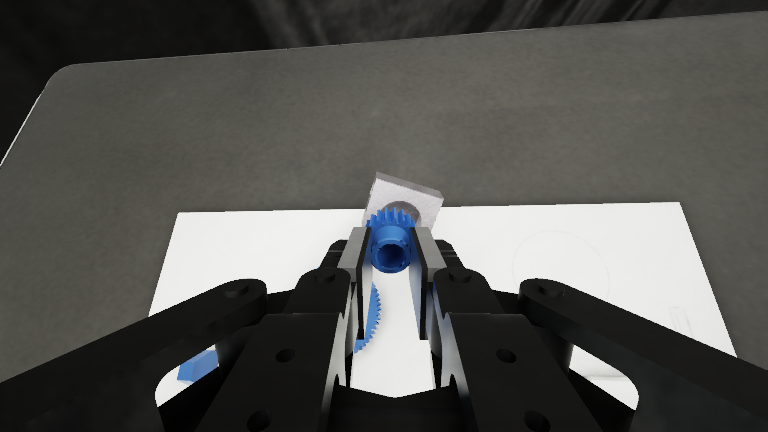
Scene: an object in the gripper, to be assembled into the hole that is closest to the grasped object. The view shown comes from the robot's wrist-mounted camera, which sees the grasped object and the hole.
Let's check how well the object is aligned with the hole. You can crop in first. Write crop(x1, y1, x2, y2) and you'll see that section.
crop(340, 130, 470, 260)
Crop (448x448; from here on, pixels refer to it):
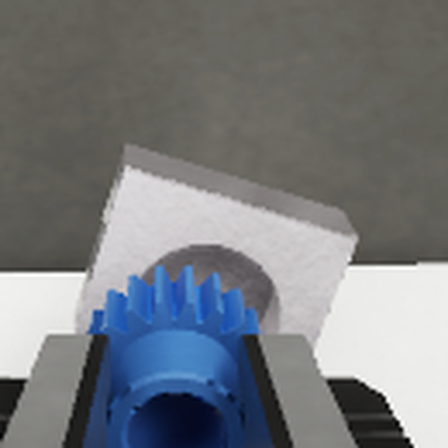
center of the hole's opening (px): (204, 317)
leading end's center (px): (173, 347)
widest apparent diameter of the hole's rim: 153 px
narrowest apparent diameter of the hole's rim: 141 px
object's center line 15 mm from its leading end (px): (175, 411)
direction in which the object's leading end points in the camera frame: [0.01, -0.42, 0.91]
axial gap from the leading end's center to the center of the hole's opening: 28 mm
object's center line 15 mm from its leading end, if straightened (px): (176, 402)
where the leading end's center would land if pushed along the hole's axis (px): (170, 272)
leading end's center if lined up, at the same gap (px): (214, 400)
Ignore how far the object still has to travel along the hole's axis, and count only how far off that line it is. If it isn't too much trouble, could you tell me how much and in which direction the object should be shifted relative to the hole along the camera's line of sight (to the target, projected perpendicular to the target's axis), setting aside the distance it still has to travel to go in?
8 mm away from the camera
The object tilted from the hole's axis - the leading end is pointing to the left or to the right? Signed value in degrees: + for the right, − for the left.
1
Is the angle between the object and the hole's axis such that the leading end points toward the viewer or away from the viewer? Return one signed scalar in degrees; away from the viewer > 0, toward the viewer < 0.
-4
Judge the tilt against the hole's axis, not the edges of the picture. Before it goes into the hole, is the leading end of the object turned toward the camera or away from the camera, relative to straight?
toward
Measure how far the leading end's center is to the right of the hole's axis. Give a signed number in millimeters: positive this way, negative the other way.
-4
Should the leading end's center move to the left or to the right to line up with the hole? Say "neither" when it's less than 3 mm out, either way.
right
